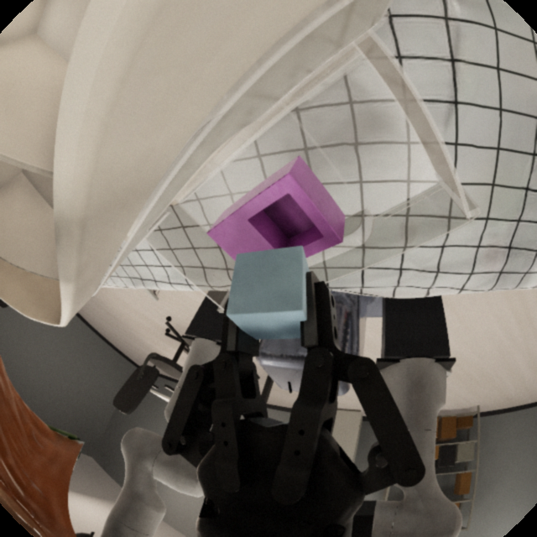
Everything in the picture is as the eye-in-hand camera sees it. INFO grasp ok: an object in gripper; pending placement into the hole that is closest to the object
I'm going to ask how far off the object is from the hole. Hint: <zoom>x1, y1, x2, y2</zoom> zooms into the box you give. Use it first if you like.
<zoom>150, 120, 350, 320</zoom>
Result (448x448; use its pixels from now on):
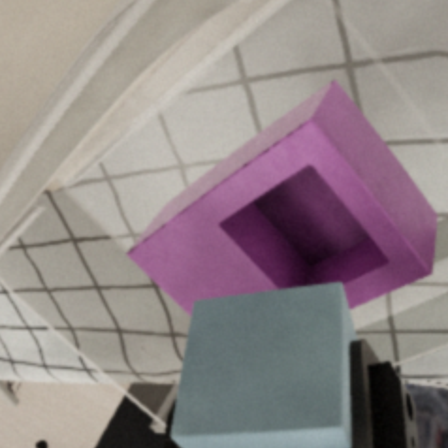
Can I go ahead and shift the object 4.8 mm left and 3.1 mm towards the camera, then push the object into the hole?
No. Swing the object's back end 15° left and 6° towards the camera, pivoting on its leading end. Turn it 28° counterclockwise, as seen from its back end. Then make that move, and guide it straight in.
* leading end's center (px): [284, 333]
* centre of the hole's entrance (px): [302, 242]
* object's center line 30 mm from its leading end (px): [277, 445]
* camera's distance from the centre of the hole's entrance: 15.9 cm
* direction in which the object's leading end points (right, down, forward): [0.07, -0.82, 0.57]
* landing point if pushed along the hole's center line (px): [314, 256]
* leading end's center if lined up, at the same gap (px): [269, 318]
